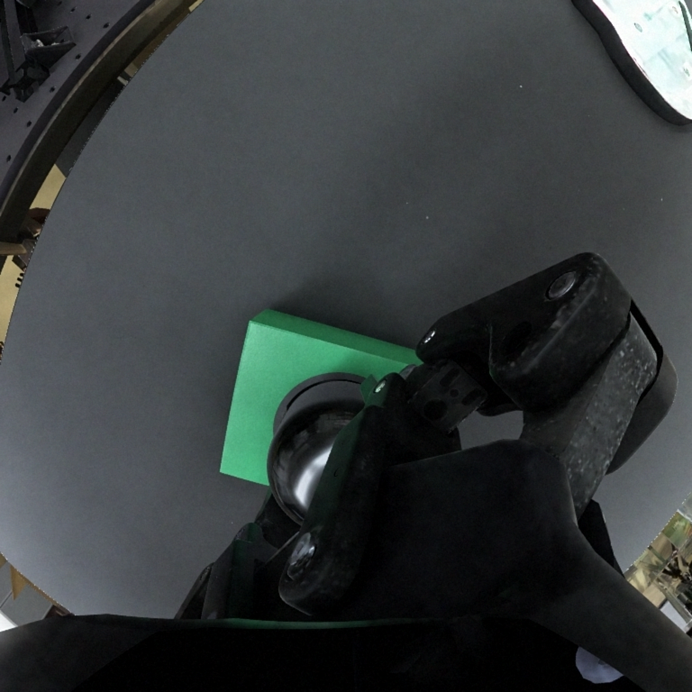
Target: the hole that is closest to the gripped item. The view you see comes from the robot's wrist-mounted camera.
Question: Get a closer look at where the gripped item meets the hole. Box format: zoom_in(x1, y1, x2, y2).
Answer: zoom_in(250, 310, 450, 510)
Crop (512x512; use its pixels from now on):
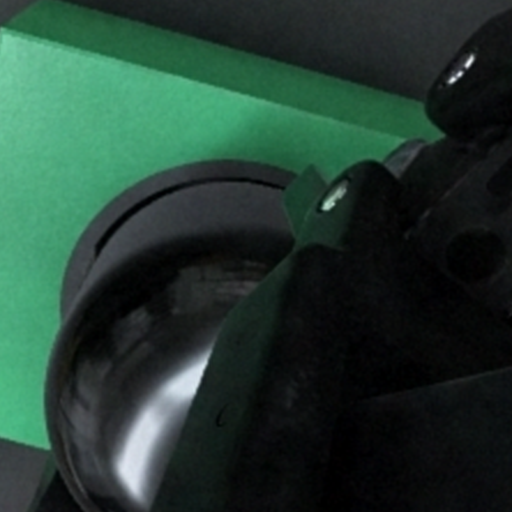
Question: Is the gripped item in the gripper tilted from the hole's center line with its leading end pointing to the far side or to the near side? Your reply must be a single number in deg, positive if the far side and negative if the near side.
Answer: 9.8
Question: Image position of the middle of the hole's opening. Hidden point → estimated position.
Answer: (224, 316)
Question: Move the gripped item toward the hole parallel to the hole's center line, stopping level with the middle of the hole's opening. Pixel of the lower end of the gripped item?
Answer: (229, 316)
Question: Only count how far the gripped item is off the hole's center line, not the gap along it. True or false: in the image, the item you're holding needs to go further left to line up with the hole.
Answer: True
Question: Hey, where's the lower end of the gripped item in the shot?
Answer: (230, 329)
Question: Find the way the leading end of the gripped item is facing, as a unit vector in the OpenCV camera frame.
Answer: [-0.02, -0.05, 1.00]
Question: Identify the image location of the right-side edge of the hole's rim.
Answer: (371, 305)
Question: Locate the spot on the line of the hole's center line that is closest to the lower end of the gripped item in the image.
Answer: (225, 330)
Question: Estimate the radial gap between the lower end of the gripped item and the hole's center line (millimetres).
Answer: 1 mm
